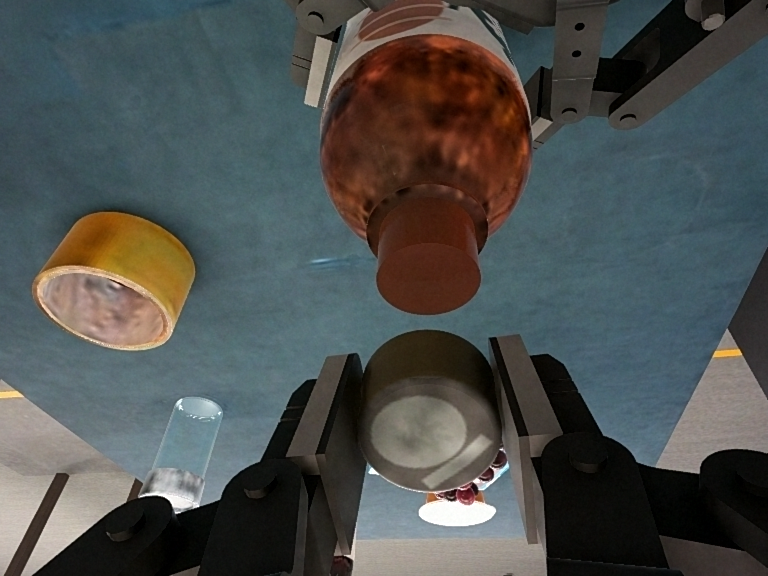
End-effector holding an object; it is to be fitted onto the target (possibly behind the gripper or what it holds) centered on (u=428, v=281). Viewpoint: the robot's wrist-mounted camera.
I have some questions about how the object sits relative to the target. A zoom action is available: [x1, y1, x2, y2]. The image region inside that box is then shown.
[280, 186, 670, 576]
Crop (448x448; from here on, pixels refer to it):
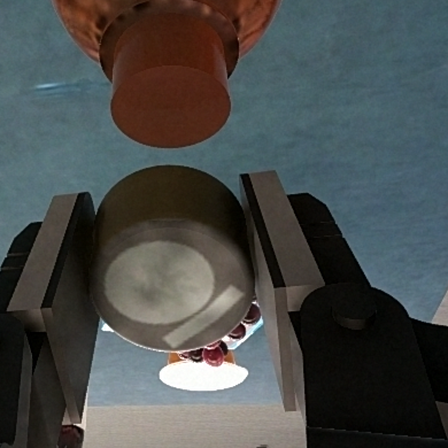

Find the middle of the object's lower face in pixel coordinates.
(169, 232)

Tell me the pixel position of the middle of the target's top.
(170, 110)

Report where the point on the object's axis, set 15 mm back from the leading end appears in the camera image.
(170, 279)

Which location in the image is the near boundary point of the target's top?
(168, 64)

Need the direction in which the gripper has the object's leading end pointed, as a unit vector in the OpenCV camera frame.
[0.07, -0.37, 0.93]

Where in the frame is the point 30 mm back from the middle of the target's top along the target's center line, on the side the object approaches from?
(174, 236)

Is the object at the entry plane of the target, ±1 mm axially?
No

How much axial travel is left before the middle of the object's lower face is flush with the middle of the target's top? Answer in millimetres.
20.5 mm

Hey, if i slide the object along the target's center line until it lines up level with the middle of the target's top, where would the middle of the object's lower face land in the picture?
(167, 153)

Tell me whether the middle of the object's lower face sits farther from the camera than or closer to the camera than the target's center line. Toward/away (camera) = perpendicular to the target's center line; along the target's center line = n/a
Farther

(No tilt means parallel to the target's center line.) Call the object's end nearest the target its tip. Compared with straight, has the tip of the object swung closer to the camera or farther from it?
farther

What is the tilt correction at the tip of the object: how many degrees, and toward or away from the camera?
25° toward the camera
